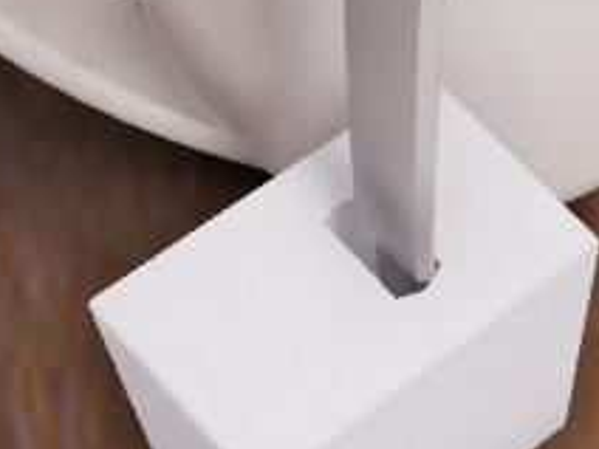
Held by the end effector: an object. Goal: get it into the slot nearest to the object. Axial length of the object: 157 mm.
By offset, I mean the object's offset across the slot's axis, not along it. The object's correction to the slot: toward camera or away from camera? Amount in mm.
Away from camera, 2.4 mm.
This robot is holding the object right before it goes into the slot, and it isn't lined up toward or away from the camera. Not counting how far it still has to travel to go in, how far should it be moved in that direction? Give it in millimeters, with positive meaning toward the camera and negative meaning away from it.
-2.4 mm
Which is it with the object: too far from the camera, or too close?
Too close to the camera, 2.4 mm.
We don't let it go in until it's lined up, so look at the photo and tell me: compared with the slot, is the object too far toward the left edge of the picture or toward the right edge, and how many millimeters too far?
Toward the right edge, 1.3 mm
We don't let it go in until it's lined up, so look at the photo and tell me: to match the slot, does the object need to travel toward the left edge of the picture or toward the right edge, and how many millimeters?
Toward the left edge, 1.3 mm
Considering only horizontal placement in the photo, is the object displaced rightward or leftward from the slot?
It's displaced rightward.
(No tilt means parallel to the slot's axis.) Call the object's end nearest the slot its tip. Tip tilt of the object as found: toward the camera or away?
As found, the tip is tilted 2.7° toward the camera.
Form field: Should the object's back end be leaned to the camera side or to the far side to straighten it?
The back end should be leaned 2.7° to the camera side.
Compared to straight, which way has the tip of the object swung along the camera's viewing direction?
Toward the camera
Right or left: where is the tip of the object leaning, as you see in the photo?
left
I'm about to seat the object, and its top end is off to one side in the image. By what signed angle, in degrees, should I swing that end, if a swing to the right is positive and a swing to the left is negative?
-2.5°
